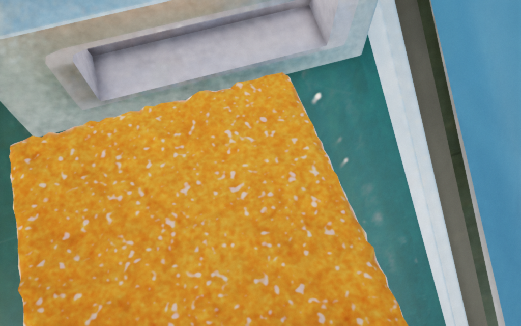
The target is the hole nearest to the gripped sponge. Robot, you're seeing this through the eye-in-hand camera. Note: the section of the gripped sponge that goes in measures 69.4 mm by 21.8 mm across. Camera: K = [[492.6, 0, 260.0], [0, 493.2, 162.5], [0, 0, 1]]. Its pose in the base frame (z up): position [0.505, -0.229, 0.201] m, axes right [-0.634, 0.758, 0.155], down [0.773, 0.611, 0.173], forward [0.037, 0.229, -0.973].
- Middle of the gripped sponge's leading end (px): (160, 126)
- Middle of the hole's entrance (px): (213, 48)
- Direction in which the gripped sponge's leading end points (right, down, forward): [-0.32, -0.82, 0.48]
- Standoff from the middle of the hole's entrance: 19 mm
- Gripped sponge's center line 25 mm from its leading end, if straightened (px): (182, 215)
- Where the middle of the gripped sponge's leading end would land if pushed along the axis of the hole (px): (146, 66)
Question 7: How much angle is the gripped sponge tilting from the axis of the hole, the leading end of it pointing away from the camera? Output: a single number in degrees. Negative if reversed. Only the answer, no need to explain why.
7
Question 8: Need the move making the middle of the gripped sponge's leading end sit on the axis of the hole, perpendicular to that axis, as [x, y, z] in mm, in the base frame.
[-15.4, 10.9, 0.4]
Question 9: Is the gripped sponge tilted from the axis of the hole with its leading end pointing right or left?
Left
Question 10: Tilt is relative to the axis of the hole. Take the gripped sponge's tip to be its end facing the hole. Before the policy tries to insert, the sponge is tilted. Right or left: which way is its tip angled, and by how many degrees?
Left, 2 degrees
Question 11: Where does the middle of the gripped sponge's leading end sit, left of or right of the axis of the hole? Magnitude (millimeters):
19 mm left
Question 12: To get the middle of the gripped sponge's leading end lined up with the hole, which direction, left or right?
Right
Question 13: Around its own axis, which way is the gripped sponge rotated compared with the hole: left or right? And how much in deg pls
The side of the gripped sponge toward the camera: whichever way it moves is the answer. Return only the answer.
2° right
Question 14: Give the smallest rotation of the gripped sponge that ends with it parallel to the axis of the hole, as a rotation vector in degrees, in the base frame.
[-5, 5, -2]
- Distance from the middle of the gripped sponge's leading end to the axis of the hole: 19 mm
